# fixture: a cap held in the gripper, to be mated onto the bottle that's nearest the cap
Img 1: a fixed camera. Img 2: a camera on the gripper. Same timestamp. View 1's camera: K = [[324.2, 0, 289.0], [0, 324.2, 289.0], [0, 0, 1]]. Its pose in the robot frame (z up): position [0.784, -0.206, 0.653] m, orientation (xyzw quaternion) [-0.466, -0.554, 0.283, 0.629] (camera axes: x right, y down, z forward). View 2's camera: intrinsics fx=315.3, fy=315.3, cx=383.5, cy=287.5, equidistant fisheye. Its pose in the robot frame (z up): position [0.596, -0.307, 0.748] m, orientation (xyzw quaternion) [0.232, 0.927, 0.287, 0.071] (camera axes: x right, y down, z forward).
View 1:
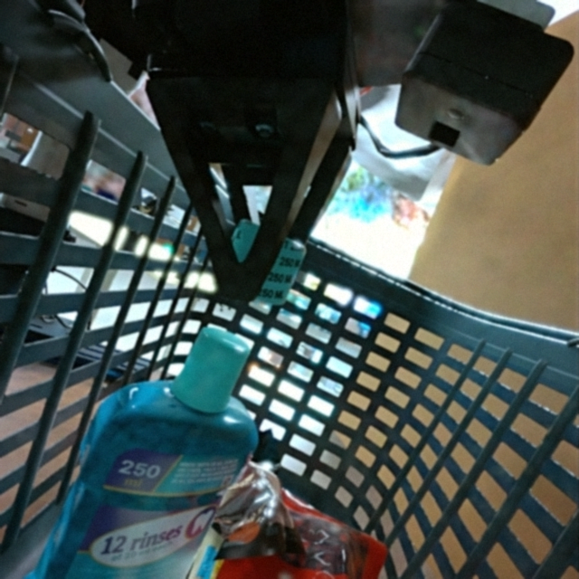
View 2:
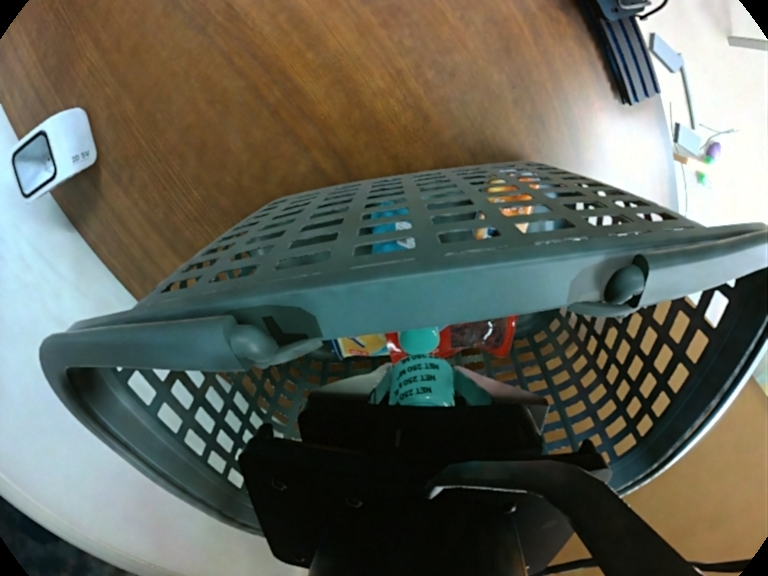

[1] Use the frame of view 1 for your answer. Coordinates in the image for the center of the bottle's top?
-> [227, 337]
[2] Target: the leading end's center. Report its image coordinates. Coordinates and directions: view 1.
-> [249, 290]
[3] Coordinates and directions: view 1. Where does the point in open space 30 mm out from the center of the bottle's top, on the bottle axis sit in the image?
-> [255, 278]
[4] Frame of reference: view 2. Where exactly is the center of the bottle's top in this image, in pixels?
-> [419, 342]
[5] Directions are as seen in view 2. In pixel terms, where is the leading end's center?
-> [422, 373]
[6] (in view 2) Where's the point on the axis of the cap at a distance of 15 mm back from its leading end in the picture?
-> [421, 395]
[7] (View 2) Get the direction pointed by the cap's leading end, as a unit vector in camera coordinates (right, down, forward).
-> [0.09, -0.56, 0.82]
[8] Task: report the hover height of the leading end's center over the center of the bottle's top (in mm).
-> 24.1 mm
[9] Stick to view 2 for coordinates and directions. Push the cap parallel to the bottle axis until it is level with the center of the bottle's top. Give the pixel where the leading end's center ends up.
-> [418, 342]
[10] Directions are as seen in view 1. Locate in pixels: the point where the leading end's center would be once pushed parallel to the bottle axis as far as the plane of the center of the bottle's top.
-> [227, 338]
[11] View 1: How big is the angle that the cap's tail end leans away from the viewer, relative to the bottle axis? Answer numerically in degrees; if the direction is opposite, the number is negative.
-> -5
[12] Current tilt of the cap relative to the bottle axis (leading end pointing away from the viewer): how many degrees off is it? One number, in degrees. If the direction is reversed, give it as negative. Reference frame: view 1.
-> 5
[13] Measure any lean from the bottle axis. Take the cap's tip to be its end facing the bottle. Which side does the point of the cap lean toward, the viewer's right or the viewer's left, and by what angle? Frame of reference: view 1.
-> The viewer's right, 2°
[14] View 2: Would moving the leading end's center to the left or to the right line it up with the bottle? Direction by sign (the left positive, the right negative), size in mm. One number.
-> -0.6
